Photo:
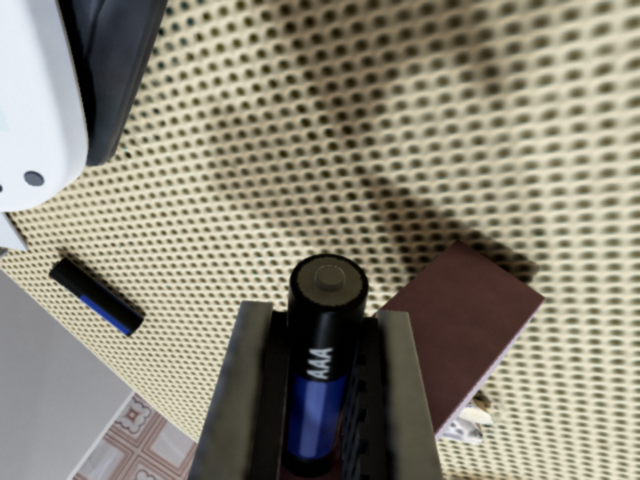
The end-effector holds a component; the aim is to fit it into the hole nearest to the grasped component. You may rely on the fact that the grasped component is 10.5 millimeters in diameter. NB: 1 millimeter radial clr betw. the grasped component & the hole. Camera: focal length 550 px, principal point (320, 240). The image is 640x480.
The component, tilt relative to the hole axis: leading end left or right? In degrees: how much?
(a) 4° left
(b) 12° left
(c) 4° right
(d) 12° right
c
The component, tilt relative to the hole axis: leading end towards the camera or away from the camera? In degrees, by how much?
Towards, 1°
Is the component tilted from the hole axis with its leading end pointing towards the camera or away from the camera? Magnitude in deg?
Towards, 1°
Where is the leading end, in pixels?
(308, 436)
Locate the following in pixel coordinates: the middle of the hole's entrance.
(308, 444)
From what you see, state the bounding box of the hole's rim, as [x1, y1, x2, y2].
[275, 412, 340, 477]
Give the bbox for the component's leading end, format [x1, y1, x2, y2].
[280, 410, 337, 464]
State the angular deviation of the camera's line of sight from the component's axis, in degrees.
27°
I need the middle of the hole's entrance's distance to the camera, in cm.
11.1 cm
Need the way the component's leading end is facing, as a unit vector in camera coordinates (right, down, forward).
[-0.08, 0.72, 0.69]
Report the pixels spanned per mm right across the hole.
5.3
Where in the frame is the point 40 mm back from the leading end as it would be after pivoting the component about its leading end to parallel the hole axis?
(346, 307)
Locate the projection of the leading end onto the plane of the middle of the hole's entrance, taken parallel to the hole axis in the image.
(306, 443)
